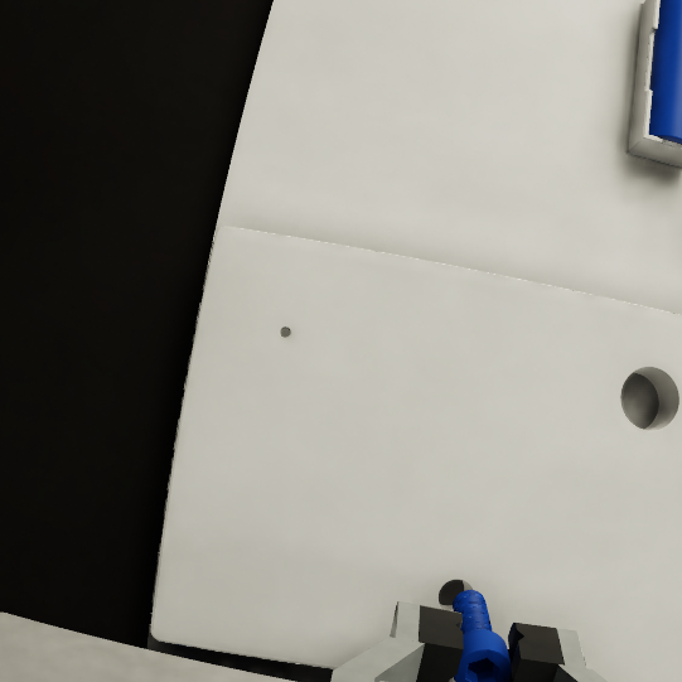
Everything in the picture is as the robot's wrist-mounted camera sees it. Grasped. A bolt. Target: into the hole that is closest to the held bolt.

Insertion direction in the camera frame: [-0.16, 0.02, 0.99]

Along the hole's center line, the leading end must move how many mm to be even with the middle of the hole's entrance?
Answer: Can't tell exactly when looking along the axis: roughly 0 to 22 mm. A look from the side would help.
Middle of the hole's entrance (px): (456, 597)

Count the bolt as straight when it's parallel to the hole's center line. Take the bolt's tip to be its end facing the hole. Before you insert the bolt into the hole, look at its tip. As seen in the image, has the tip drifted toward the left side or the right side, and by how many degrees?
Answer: The right side, 3 degrees

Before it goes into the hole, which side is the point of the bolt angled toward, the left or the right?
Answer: It's angled toward the right.
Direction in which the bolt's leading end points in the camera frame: [-0.09, -0.37, 0.92]
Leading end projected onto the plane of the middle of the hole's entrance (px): (464, 599)
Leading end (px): (469, 604)
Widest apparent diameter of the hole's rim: 36 px
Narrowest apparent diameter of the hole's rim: 34 px
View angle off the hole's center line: 13 degrees

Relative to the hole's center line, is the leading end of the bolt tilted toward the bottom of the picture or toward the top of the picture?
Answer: Up

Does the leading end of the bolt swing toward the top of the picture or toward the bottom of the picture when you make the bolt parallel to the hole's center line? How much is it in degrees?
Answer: 23 degrees down

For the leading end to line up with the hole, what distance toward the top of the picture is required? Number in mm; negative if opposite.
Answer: +0.6

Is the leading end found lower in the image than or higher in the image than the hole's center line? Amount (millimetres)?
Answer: 0.6 mm lower
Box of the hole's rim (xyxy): [438, 580, 473, 615]
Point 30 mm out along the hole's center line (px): (479, 619)
